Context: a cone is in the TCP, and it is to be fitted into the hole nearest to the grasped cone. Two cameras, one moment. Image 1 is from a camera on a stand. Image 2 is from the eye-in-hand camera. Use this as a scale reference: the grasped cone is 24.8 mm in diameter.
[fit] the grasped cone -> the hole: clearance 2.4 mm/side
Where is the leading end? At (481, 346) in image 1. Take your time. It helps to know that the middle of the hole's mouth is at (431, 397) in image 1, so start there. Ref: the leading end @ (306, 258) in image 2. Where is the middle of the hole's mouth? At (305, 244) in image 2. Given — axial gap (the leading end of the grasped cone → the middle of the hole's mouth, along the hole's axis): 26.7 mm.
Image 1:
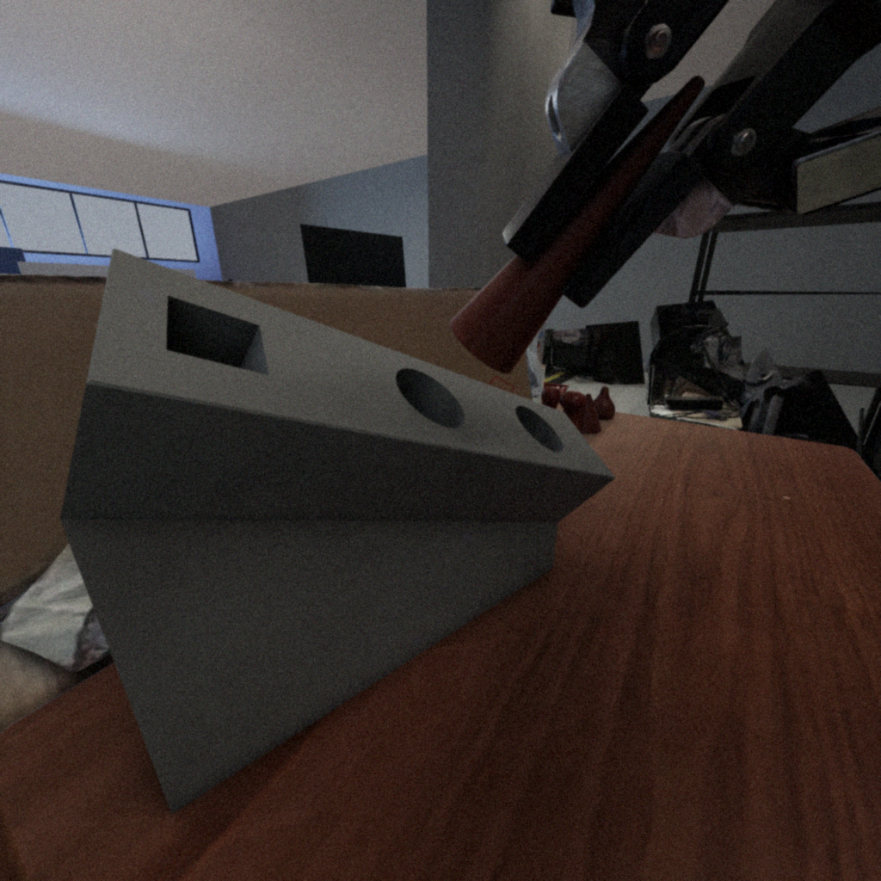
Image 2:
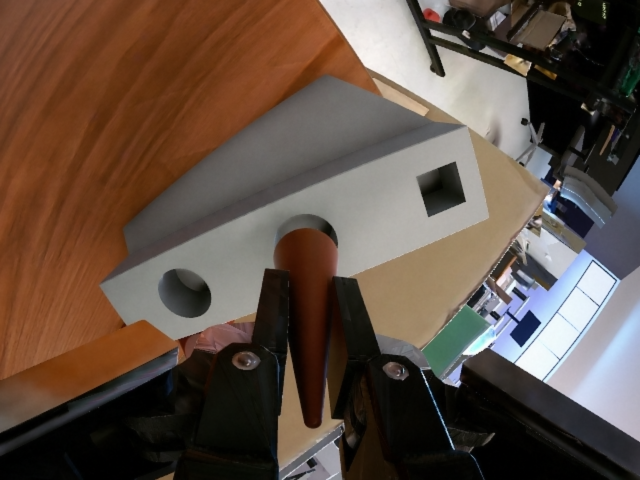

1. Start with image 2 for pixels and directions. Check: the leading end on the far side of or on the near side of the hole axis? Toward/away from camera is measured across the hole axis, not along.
Near side
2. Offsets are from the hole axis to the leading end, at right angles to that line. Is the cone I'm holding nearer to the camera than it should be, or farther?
It's nearer than it should be.
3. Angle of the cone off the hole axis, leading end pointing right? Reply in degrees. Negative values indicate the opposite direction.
0.0
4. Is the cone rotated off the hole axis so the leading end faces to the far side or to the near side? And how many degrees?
0.9 deg to the far side
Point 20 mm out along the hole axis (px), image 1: (465, 354)
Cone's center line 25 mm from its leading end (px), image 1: (537, 277)
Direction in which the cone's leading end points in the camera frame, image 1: [-0.58, 0.65, 0.50]
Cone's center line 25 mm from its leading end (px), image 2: (307, 291)
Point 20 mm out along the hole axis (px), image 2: (306, 263)
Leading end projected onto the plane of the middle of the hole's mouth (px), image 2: (305, 233)
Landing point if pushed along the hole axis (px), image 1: (432, 406)
